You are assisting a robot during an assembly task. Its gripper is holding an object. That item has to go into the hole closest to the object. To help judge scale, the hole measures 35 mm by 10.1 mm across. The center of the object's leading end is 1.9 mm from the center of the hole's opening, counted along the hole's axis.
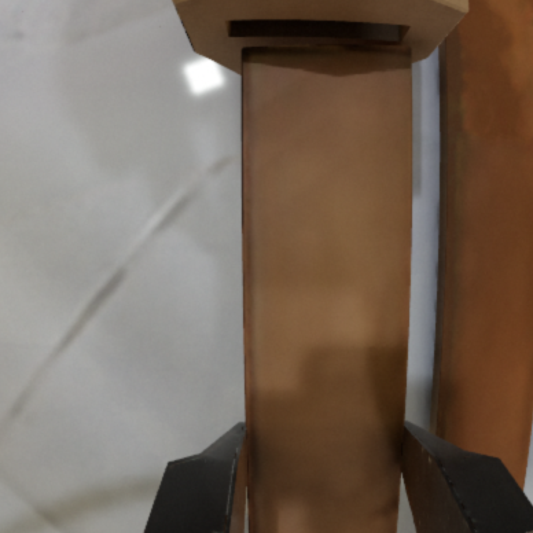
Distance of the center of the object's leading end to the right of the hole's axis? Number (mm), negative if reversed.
1.7

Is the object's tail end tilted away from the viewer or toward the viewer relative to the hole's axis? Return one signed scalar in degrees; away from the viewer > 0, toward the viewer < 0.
1

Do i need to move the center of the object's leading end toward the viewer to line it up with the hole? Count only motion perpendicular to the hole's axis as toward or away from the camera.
yes

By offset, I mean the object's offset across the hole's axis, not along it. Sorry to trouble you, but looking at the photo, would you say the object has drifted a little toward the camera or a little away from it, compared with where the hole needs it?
away
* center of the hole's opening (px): (317, 28)
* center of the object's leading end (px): (325, 47)
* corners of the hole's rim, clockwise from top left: (224, 20), (411, 25), (400, 41), (228, 37)
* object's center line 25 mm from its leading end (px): (326, 162)
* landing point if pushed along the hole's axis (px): (325, 39)
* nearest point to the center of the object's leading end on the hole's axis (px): (317, 37)
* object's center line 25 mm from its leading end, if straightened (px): (326, 162)
